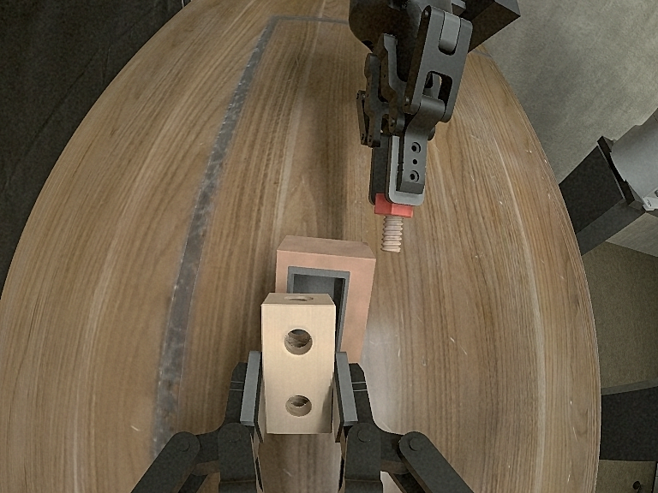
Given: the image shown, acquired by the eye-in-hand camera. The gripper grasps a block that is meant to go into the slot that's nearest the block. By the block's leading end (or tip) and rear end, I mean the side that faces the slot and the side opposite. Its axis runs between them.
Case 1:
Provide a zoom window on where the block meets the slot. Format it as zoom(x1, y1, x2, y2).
zoom(200, 200, 450, 450)
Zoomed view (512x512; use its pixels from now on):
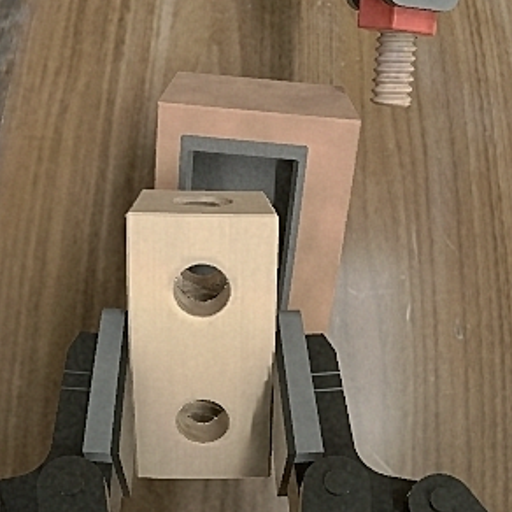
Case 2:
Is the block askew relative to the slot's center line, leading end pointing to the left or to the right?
Left
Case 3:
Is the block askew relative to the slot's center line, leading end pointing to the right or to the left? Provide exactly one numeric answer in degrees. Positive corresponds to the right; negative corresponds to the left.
-4
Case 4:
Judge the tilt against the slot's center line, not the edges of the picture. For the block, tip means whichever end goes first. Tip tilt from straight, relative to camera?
14° away from the camera.
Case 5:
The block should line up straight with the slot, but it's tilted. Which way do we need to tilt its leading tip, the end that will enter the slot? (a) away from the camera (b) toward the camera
b
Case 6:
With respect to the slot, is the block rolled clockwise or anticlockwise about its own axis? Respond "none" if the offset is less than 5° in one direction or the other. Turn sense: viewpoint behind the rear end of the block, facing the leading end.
none
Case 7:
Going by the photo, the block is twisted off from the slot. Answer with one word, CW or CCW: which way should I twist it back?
CW
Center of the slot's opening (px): (234, 255)
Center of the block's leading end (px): (202, 311)
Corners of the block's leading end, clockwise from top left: (141, 189), (264, 191), (259, 416), (146, 415)
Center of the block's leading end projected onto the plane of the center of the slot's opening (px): (211, 254)
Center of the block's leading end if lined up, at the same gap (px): (229, 312)
